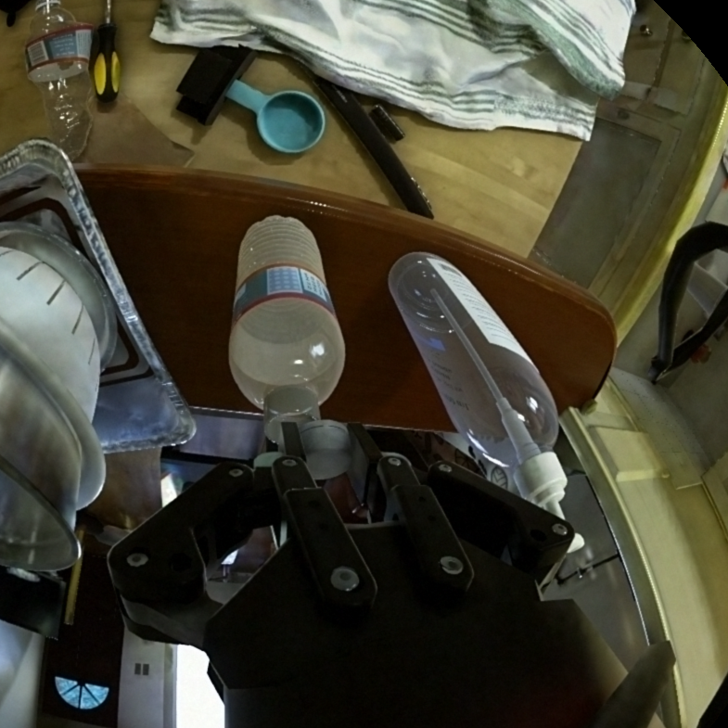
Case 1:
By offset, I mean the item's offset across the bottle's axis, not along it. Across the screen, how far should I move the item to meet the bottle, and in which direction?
11.8 mm to the left
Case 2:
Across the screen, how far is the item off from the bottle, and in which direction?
11.8 mm to the right
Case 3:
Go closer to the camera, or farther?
Closer.
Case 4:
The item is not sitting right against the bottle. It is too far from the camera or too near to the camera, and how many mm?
Too far from the camera, by 6.2 mm.
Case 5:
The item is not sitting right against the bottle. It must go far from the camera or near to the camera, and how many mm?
Near to the camera, by 6.2 mm.
